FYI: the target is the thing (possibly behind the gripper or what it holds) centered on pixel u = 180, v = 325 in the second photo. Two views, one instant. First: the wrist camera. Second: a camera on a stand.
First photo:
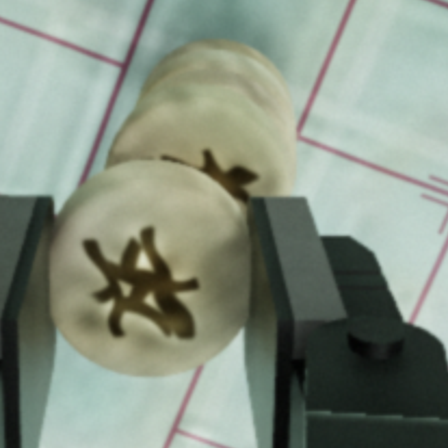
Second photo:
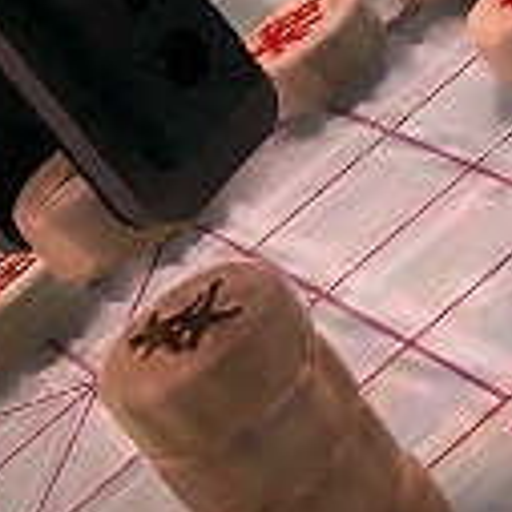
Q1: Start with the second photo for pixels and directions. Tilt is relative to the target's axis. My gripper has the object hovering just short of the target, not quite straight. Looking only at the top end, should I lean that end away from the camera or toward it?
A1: Toward the camera.
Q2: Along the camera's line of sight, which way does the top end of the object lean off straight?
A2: Away from the camera
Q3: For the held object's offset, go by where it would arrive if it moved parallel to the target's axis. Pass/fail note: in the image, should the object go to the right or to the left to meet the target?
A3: To the left
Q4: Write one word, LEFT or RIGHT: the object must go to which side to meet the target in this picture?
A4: LEFT
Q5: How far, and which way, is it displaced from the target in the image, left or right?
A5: 5.0 mm right
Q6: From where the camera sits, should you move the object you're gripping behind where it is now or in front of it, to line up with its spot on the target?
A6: Behind
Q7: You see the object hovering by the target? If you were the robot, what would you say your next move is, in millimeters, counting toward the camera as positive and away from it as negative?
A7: -2.5 mm
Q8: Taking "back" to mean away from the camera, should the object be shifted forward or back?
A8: back
